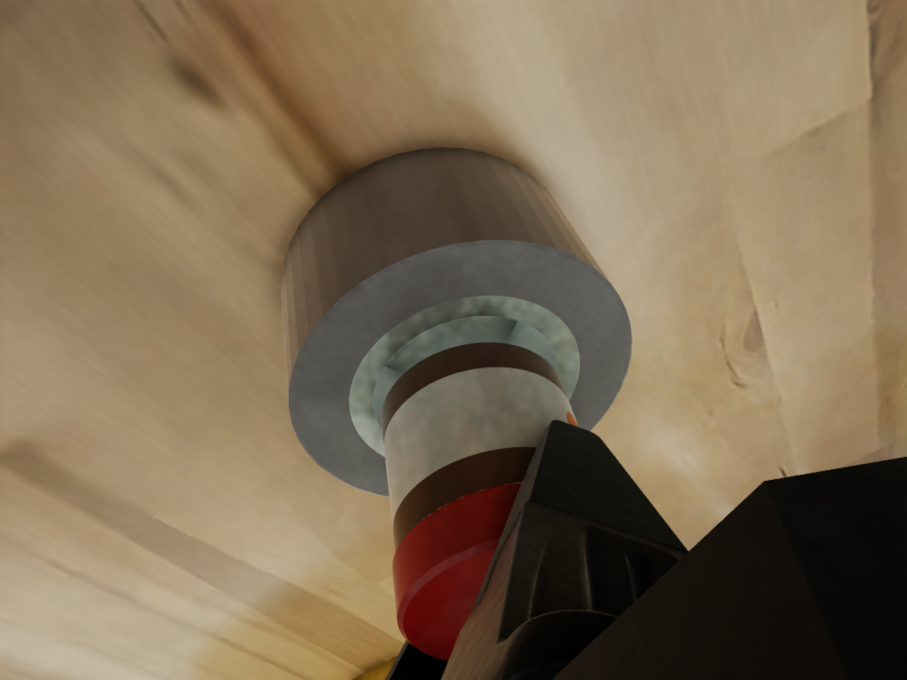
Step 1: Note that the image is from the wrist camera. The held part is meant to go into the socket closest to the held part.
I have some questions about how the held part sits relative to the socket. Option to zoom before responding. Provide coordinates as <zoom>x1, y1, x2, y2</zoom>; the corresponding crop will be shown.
<zoom>270, 280, 580, 590</zoom>
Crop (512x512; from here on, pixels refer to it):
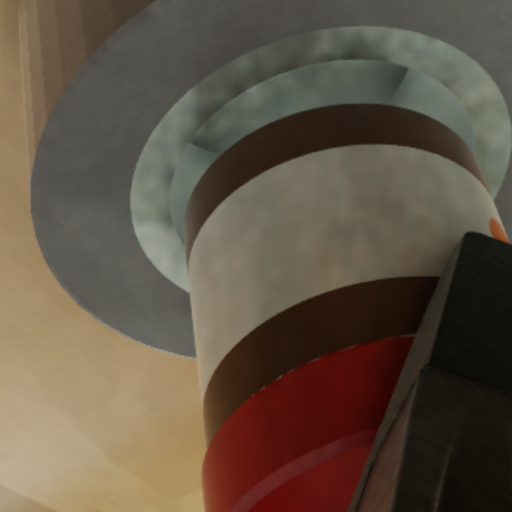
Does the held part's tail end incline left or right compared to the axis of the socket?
left
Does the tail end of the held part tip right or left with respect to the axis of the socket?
left
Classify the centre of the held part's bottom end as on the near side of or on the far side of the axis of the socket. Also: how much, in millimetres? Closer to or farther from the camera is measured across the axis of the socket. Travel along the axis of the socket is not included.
near side, 0.5 mm
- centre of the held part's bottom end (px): [333, 208]
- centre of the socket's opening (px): [326, 184]
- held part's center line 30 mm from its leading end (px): [374, 379]
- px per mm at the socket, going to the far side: 4.6
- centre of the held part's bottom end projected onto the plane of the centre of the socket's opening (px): [324, 182]
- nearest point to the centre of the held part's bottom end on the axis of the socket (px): [335, 210]
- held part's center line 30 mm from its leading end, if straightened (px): [390, 375]
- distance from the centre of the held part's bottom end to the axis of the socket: 0.5 mm
